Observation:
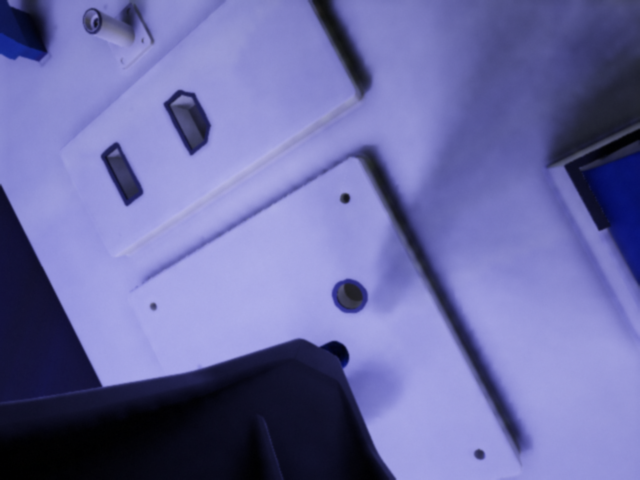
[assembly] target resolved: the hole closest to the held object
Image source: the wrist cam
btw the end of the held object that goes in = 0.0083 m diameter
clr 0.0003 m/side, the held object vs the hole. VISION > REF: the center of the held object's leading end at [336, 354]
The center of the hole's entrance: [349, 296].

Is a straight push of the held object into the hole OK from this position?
No. Tilt the held object's back end 9° to the right and 8° toward the bottom of the picture, pivoting on its leading end. Shift the held object 1 mm to the left and 12 mm toward the top of the picture. Then push it straight in.
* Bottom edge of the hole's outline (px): [349, 309]
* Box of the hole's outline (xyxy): [336, 283, 362, 309]
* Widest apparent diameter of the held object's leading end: 30 px
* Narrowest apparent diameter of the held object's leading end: 25 px
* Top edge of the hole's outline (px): [349, 283]
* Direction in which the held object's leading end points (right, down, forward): [0.47, 0.01, 0.88]
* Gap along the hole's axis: 19 mm
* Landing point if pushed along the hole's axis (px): [352, 330]
